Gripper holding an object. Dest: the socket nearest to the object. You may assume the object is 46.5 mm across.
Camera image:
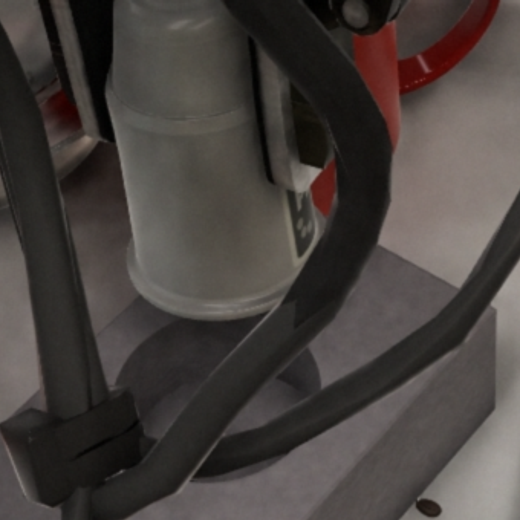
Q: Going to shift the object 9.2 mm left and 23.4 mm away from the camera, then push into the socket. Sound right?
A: Not yet. That move goes the wrong way. Tilt the object's back end 8.5° toward the camera, pivoting on its bottom. Shift the object 9.2 mm left and 23.4 mm toward the camera. Then slide it straight in.
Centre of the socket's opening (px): (216, 393)
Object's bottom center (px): (229, 253)
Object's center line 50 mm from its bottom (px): (197, 71)
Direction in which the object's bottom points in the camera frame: [0.10, 0.74, 0.67]
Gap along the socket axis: 19.9 mm
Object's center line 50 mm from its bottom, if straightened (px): (199, 94)
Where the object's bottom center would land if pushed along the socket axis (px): (239, 307)
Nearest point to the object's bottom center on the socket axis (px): (204, 340)
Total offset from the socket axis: 25.1 mm
